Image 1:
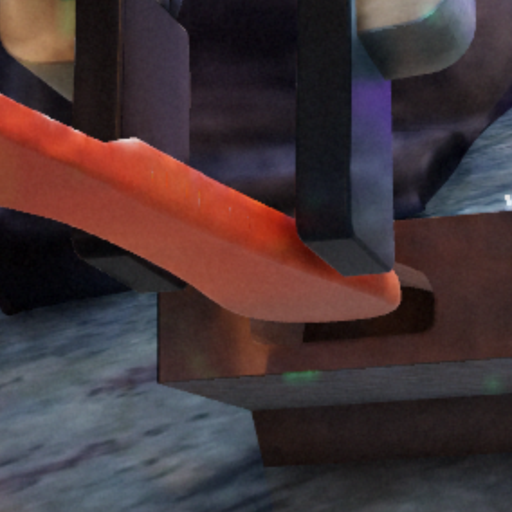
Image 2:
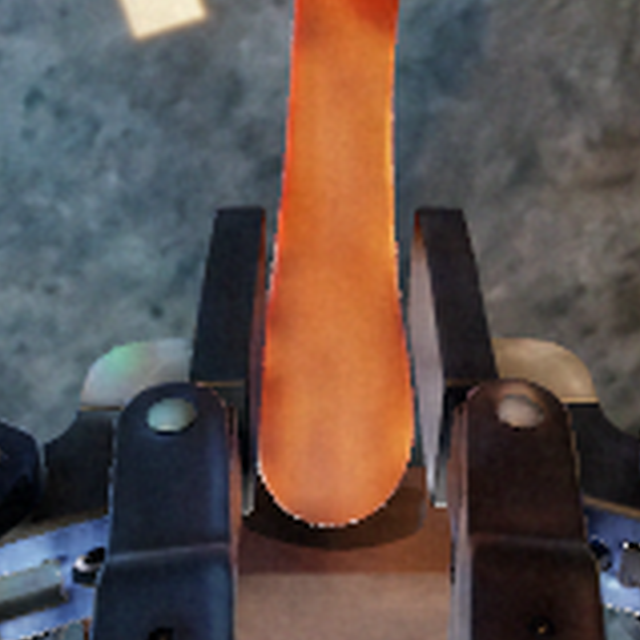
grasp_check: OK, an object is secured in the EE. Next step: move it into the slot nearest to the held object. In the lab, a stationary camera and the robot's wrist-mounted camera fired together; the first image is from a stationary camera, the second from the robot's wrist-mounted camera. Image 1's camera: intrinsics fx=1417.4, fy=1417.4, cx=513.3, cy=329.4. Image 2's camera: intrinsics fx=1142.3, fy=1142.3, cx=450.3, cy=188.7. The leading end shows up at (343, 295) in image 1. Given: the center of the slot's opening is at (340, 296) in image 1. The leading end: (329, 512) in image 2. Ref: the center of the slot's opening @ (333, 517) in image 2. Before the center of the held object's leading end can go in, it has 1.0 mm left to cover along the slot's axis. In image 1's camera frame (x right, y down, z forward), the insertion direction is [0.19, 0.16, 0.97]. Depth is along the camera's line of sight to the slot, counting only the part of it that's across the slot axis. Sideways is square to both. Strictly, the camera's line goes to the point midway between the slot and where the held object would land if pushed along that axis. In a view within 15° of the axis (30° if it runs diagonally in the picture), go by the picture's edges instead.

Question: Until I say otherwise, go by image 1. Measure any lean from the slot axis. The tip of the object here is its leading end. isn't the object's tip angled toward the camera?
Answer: no

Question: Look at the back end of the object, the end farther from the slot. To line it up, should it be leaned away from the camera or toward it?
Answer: Away
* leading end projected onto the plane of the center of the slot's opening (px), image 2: (328, 516)
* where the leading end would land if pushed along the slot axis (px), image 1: (345, 296)

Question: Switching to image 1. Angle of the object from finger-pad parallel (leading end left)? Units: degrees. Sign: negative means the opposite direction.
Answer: -1.2
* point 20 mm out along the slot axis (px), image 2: (340, 422)
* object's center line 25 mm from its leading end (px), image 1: (290, 271)

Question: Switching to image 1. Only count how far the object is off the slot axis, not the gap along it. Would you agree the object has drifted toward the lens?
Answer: Yes

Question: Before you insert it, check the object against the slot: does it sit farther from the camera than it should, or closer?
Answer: Closer

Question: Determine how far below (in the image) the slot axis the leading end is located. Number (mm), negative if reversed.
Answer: -0.4

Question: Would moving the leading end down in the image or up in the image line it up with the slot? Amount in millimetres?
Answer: down, 0.4 mm
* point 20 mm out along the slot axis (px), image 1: (297, 270)
